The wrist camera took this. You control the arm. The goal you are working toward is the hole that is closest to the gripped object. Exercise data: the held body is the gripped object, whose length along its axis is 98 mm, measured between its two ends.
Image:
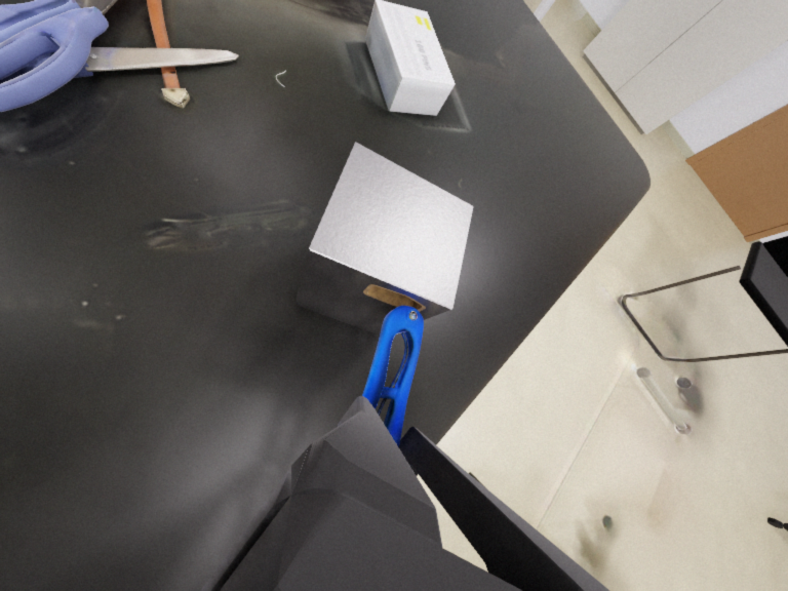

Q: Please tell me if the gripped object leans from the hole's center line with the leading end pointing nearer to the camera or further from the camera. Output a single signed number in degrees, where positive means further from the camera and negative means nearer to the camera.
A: -1
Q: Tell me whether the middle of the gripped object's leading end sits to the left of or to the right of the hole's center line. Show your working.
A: Leading end at x=408, y=307, hole at x=395, y=299
Gap along the axis ≈ 1.3 mm
Pushed straight in, it lands at x=409, y=305
Its miss has a component of 15.2 px to the right
Scale that way ≈ 2.23 px/mm
Offset = 15.2 / 2.23 = 6.8 mm
Answer: Right
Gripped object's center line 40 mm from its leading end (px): x=384, y=398
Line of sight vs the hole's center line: 70°
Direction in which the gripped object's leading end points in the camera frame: [0.26, -0.91, 0.34]
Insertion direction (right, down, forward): [0.26, -0.90, 0.36]
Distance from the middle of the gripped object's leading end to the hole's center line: 7.2 mm
